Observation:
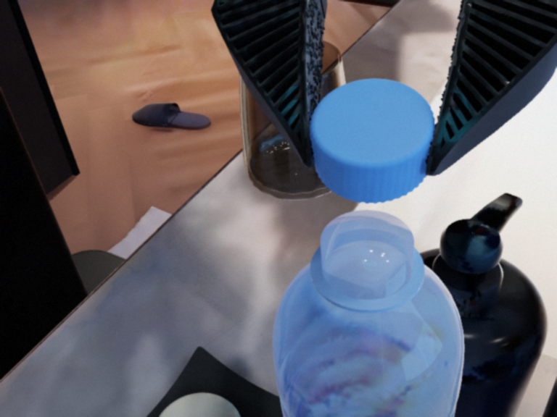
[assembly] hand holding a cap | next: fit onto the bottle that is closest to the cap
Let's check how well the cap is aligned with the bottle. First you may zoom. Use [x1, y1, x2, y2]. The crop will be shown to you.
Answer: [300, 110, 550, 360]
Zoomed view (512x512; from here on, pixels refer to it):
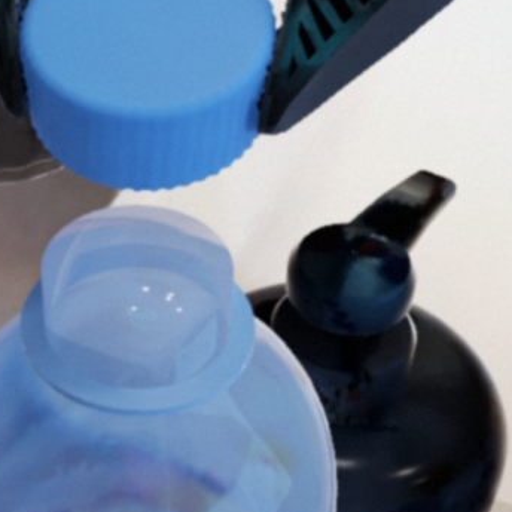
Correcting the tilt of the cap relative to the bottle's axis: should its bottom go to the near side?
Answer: yes
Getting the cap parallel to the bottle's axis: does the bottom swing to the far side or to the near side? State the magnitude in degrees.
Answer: near side, 15 deg
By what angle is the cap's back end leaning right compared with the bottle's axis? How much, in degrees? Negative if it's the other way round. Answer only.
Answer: -2
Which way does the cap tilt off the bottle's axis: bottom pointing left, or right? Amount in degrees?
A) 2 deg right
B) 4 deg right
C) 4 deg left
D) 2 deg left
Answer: A
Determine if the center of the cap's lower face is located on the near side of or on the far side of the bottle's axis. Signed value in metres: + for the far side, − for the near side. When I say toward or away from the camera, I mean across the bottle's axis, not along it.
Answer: +0.009
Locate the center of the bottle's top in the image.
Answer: (136, 266)
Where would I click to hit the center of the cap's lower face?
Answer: (147, 95)
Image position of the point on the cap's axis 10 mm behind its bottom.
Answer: (146, 41)
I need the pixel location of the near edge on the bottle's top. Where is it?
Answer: (135, 335)
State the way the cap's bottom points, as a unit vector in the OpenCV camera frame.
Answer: [0.14, 0.58, 0.80]
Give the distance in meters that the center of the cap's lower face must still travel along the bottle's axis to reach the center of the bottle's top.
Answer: 0.022 m
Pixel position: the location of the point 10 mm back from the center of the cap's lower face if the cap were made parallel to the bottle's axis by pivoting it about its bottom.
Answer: (148, 28)
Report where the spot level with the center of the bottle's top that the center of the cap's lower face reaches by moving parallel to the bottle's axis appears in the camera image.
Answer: (146, 223)
